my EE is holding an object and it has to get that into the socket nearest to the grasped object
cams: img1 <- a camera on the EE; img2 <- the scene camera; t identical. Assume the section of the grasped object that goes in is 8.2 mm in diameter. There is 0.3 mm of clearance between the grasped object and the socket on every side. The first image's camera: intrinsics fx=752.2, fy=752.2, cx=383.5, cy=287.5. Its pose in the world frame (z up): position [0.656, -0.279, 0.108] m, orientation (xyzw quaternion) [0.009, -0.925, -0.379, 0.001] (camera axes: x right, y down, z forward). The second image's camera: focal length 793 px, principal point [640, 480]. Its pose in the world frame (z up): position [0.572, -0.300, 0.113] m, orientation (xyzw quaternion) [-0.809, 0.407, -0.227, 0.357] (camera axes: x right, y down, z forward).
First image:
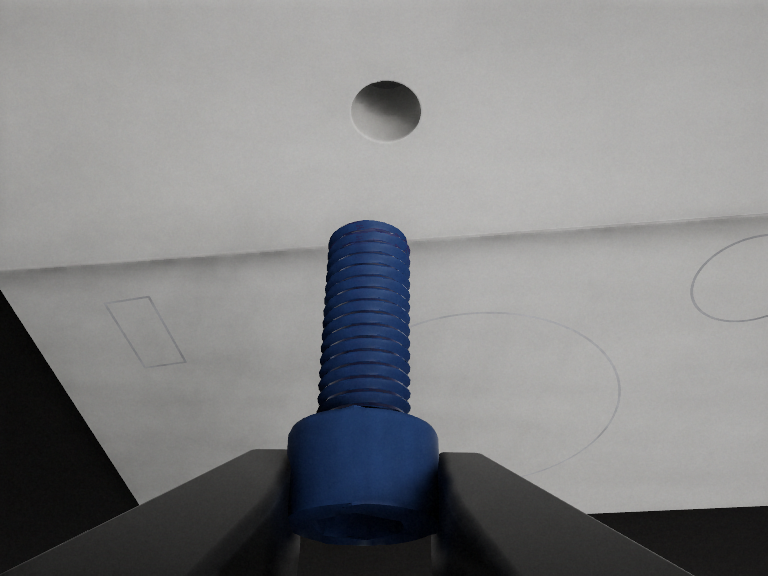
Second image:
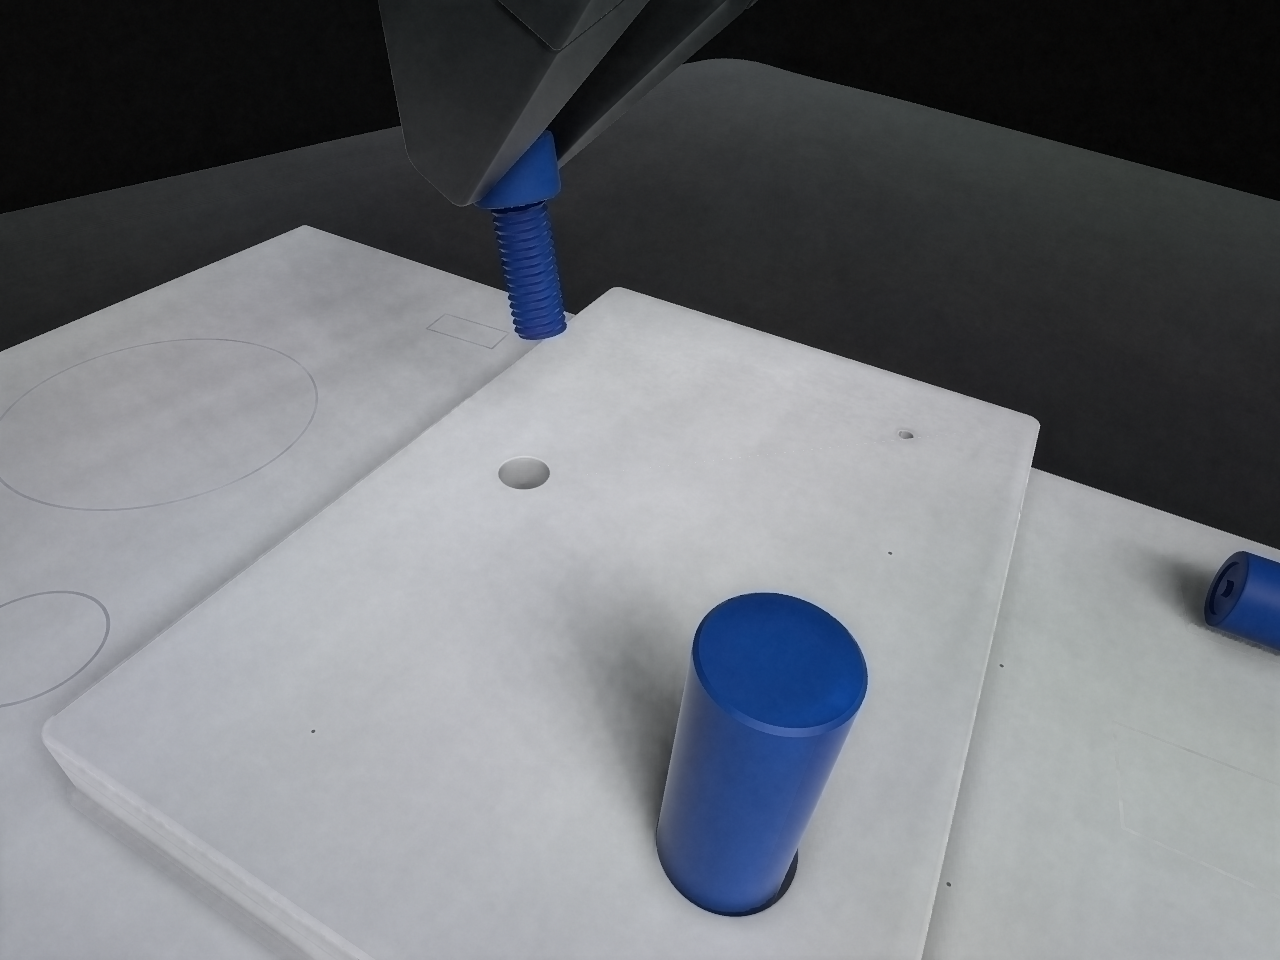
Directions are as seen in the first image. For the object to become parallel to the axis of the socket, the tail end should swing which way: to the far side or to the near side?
Near side

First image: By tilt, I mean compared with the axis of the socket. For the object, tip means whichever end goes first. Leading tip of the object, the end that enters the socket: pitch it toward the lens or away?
Away

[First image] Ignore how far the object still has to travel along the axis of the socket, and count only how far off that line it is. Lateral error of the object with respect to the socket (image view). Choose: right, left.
Left

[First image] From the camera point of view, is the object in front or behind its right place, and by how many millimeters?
In front, 2.8 mm

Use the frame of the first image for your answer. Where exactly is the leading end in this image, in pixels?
[369, 244]

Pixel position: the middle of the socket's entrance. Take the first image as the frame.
[385, 112]

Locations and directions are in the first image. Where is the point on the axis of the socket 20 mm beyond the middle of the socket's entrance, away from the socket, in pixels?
[385, 208]

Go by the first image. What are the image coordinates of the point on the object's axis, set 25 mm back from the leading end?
[363, 488]

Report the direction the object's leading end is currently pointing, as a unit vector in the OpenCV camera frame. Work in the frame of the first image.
[0.01, -0.85, 0.53]

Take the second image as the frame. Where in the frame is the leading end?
[541, 330]

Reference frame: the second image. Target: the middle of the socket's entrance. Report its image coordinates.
[524, 472]

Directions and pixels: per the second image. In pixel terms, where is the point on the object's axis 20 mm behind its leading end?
[516, 199]

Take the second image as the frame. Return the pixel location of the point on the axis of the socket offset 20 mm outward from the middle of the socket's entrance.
[522, 378]

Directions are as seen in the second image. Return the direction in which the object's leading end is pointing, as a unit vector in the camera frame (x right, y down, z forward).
[0.11, 0.84, 0.54]

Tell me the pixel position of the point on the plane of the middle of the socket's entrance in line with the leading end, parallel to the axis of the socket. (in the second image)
[541, 474]

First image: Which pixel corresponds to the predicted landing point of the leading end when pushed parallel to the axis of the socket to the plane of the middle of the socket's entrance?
[373, 93]

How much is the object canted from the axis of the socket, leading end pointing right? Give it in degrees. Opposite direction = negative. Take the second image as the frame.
10

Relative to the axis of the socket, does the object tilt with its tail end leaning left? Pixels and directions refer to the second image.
Yes
